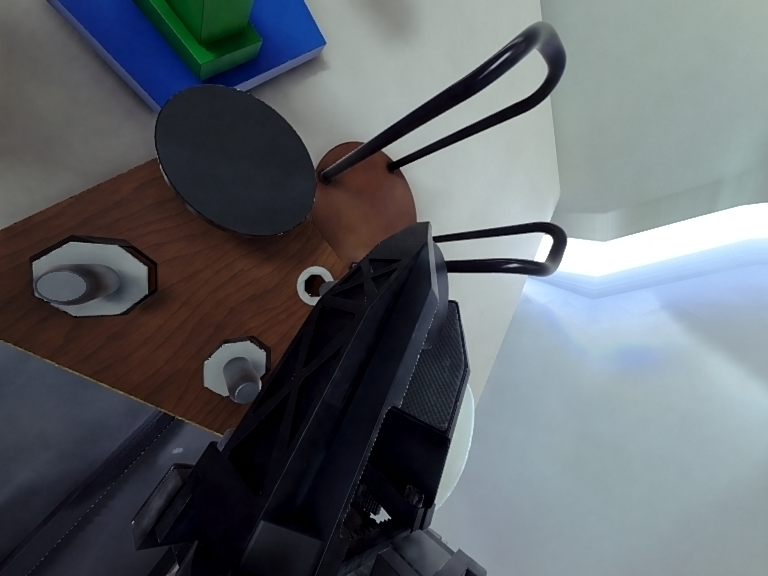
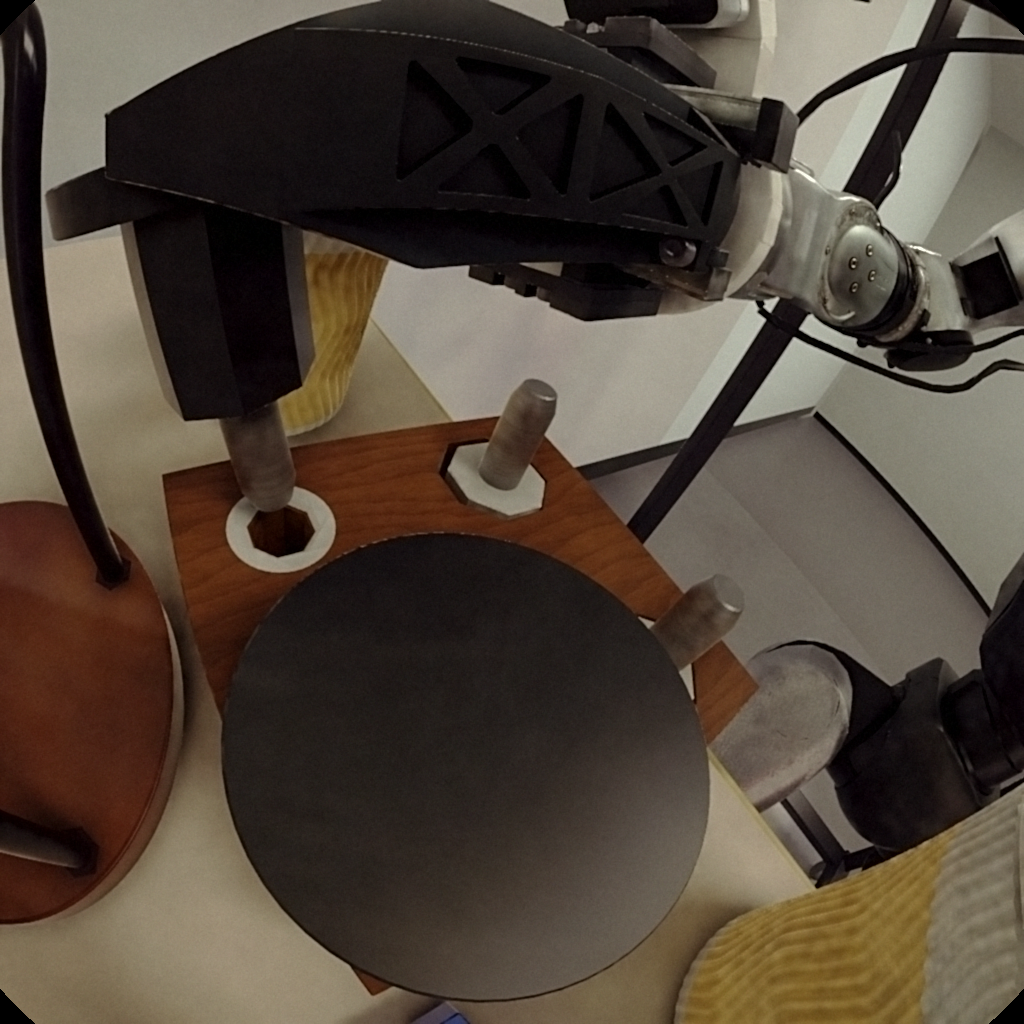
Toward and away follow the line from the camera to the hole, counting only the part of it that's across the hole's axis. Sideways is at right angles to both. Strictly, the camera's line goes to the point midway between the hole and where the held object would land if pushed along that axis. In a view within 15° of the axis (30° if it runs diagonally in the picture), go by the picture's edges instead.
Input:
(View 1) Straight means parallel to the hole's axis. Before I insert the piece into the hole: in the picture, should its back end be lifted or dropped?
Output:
Dropped

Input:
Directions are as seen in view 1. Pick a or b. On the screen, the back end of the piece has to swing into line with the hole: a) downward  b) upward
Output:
a

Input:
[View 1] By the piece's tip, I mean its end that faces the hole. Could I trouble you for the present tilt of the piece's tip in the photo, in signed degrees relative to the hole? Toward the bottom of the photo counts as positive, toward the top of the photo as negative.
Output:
+4°

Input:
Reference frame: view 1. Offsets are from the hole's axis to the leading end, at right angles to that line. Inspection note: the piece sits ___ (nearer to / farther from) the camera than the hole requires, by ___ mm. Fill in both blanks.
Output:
Farther from, 2.8 mm

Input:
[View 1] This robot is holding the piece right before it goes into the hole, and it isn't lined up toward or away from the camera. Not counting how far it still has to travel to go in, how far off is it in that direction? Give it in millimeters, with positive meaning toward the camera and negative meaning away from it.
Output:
-2.8 mm

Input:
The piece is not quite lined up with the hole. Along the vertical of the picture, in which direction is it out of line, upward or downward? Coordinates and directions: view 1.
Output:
Downward

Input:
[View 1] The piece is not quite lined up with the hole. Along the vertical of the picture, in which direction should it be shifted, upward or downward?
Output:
Upward

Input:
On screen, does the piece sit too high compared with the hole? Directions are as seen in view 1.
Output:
No

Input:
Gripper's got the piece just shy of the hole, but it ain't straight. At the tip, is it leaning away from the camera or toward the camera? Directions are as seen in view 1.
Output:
Toward

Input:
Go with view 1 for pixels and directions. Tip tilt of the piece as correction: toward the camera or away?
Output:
As correction, the tip should be tilted 14° away from the camera.

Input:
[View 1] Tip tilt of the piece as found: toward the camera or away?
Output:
As found, the tip is tilted 14° toward the camera.
